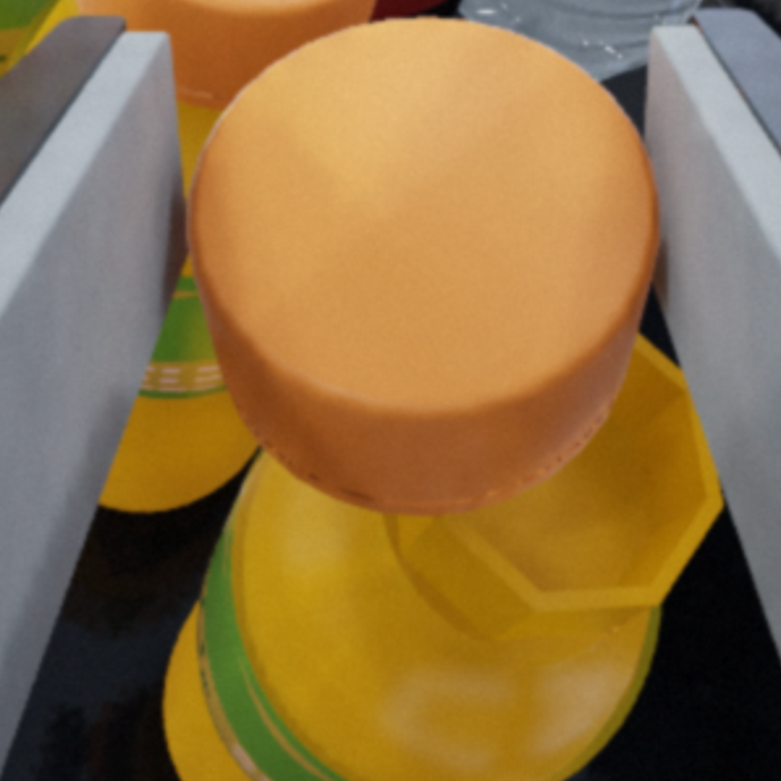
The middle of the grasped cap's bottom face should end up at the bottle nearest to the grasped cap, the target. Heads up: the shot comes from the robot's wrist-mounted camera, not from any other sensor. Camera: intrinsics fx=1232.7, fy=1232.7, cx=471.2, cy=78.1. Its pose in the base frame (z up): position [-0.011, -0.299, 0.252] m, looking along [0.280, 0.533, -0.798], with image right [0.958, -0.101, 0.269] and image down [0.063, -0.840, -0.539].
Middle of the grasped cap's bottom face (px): (425,310)
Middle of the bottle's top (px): (575,448)
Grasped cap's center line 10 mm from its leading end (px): (425,246)
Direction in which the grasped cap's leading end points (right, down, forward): [-0.03, 0.61, 0.79]
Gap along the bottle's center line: 8.7 mm
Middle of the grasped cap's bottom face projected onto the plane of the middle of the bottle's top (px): (400,350)
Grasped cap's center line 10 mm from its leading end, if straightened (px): (458,255)

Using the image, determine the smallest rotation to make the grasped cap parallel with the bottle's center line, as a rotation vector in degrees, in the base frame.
[5, 14, 0]

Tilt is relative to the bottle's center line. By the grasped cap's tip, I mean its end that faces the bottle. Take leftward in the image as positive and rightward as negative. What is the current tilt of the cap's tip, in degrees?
-14°

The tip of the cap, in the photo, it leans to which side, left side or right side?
right

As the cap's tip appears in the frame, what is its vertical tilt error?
Tip tilted down

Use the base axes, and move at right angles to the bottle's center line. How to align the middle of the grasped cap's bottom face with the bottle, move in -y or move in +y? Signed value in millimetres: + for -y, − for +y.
8.5

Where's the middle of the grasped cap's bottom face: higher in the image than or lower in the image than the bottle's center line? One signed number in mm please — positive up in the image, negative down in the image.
7.0

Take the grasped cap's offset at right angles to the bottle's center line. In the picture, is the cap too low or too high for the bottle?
It's too high in the picture.

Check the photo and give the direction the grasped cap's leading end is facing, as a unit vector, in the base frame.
[0.23, -0.09, -0.97]

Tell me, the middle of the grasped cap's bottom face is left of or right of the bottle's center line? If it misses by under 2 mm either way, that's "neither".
Left
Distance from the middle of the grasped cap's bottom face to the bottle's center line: 16.7 mm
